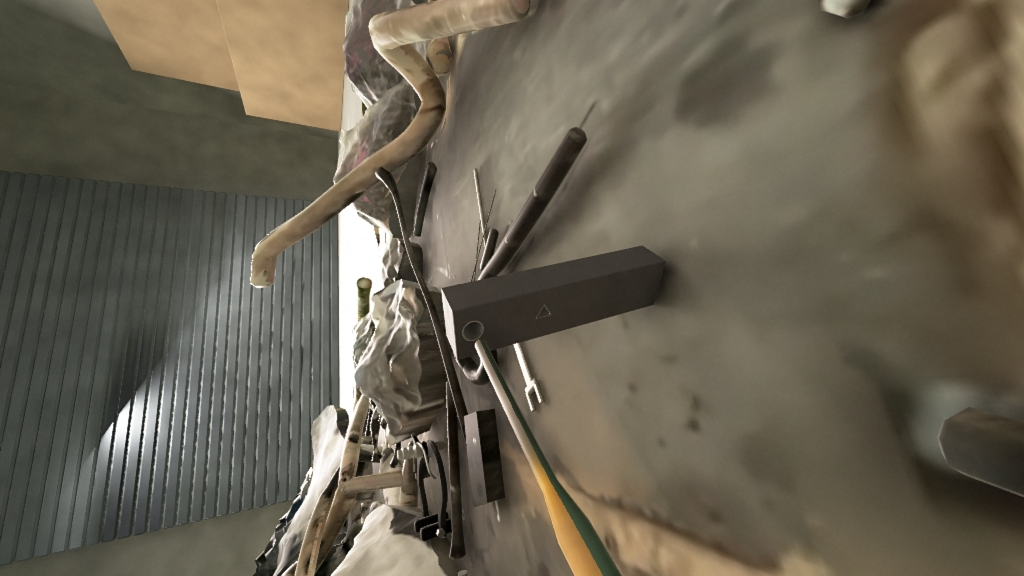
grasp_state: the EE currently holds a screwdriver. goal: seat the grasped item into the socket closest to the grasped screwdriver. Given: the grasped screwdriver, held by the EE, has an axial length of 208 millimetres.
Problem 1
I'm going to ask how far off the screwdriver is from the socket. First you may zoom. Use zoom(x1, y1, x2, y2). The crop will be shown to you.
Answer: zoom(430, 300, 560, 430)
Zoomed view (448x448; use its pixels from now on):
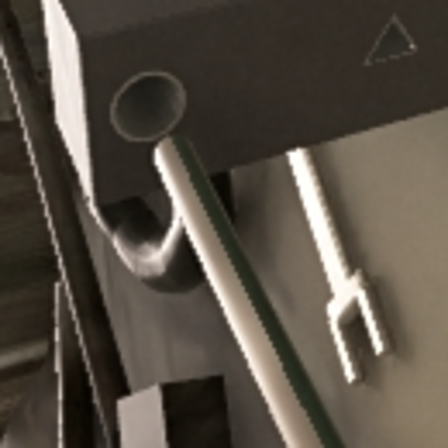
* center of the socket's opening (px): [148, 107]
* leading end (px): [171, 149]
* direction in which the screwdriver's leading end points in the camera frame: [-0.40, -0.51, 0.76]
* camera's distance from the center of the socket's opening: 14.2 cm
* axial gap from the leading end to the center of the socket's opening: 12.0 mm
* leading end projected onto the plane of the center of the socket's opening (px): [135, 80]
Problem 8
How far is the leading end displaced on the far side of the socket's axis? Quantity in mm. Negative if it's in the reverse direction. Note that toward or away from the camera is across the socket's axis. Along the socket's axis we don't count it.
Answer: -4.4
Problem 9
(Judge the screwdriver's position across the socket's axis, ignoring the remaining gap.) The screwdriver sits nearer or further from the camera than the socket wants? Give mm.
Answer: Nearer, 4.4 mm.
